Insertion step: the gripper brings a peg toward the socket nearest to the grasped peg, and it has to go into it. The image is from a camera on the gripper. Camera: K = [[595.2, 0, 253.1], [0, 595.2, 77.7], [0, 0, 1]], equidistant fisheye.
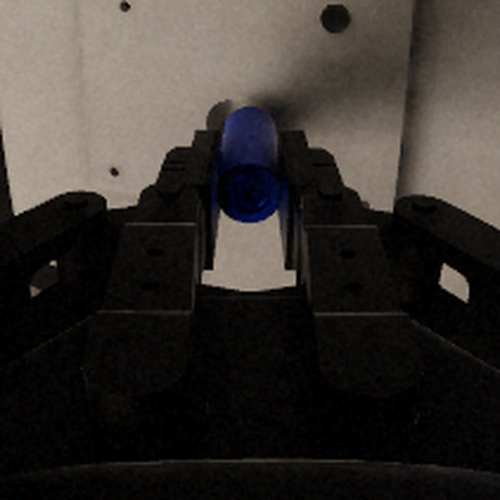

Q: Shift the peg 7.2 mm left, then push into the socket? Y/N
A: No. Swing the peg's rear end 15° left and 2° down in the image, pivoting on its leading end. Then make that move, and slide it straight in.
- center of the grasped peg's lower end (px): (250, 130)
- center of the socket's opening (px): (231, 125)
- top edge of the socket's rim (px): (230, 100)
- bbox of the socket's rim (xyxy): [206, 100, 256, 150]
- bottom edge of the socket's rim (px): (231, 150)
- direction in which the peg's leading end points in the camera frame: [0.00, -0.24, 0.97]
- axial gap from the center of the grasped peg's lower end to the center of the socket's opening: 2.9 mm
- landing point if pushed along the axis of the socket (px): (252, 127)
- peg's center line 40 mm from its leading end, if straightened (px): (209, 183)
